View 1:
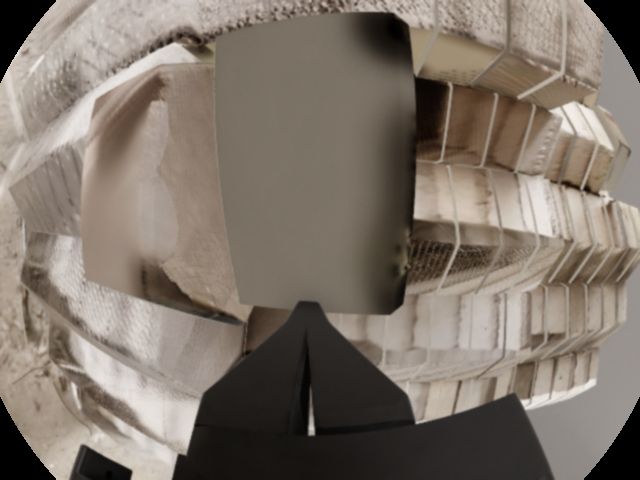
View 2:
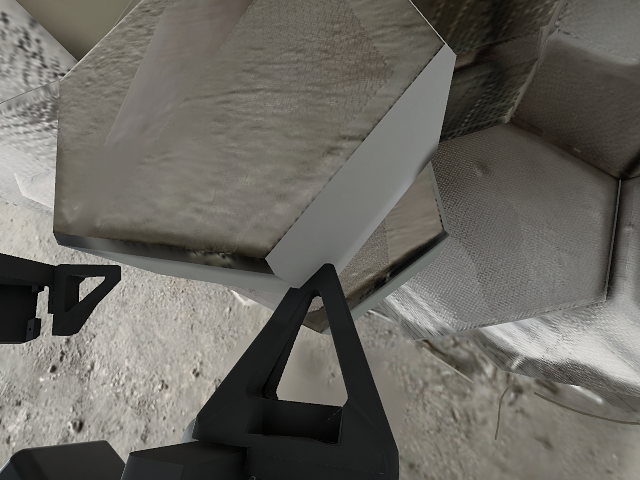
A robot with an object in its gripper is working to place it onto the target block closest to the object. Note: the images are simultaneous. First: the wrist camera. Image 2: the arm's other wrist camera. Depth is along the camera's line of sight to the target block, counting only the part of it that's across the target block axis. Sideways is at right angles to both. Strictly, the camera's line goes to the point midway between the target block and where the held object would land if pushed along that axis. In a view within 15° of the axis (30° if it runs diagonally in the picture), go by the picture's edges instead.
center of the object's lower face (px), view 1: (288, 161)
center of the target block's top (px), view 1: (245, 190)
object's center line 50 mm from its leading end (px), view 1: (355, 159)
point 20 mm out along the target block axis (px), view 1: (269, 190)
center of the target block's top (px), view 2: (306, 186)
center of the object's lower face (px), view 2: (269, 153)
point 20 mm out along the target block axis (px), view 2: (299, 173)
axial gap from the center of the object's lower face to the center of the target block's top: 33.2 mm
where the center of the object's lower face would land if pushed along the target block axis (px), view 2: (284, 177)
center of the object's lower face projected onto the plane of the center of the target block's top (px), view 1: (248, 163)
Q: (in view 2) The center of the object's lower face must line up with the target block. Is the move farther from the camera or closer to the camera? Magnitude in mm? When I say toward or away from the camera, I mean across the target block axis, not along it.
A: closer, 18.9 mm
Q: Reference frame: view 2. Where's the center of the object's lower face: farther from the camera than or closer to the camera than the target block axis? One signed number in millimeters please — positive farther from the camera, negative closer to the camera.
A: 18.9
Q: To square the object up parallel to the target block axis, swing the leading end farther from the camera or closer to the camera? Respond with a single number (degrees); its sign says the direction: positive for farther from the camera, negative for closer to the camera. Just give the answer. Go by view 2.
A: 1
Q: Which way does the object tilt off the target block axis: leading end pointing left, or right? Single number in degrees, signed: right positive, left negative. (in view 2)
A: 1
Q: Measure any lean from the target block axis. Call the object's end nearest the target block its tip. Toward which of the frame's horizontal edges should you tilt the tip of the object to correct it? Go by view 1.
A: Toward the top edge
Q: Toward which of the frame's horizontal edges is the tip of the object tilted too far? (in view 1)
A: Toward the bottom edge
